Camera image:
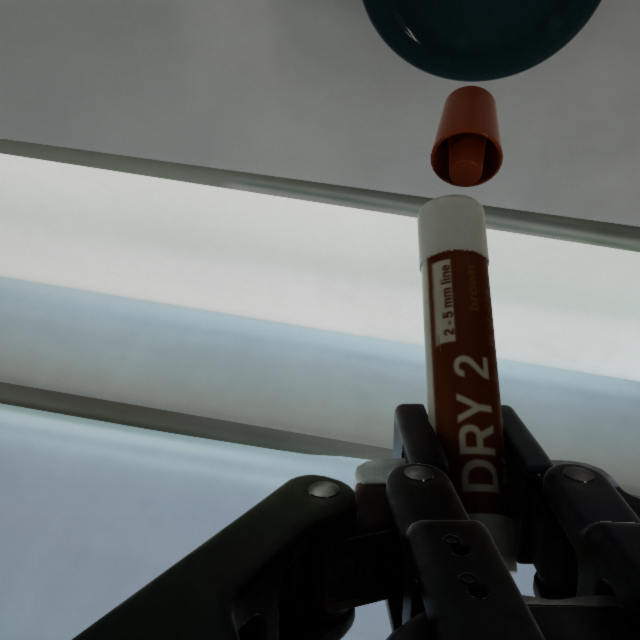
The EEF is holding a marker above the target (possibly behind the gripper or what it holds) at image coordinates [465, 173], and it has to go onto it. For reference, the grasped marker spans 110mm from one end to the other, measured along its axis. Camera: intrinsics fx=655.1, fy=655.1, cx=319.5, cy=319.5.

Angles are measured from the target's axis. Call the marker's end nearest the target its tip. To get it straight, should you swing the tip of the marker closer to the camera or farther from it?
farther
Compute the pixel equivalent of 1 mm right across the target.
3.9
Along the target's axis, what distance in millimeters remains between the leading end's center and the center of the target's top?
4.7 mm
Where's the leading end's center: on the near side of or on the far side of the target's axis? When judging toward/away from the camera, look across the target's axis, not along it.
far side
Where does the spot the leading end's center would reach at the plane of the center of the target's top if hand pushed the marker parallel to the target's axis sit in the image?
(451, 200)
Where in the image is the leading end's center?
(450, 212)
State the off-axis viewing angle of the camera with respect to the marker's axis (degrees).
56.5
